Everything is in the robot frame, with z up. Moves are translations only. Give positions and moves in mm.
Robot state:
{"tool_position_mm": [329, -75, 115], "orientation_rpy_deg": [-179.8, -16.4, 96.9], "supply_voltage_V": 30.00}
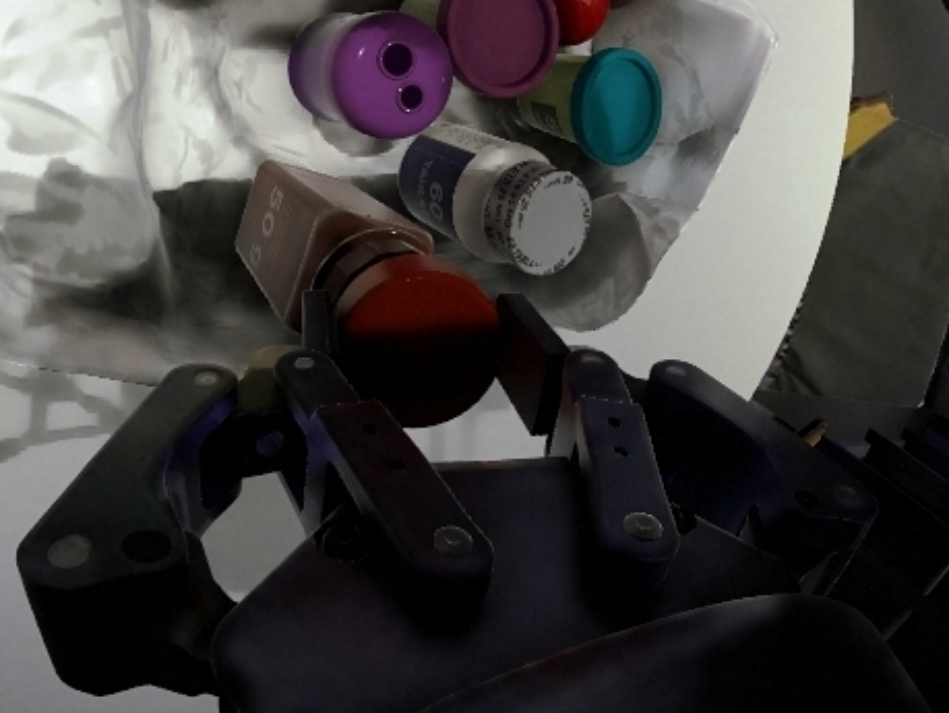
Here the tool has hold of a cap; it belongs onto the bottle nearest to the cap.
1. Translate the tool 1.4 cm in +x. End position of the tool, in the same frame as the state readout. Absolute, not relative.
[343, -75, 115]
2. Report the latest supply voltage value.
30.00 V
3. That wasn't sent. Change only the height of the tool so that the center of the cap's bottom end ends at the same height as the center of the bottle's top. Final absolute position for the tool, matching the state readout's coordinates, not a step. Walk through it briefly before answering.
Now at [329, -75, 115]
Move by [0, 0, -11]
x: 329 + 0 = 329
y: -75 + 0 = -75
z: 115 - 11 = 104
=> [329, -75, 104]
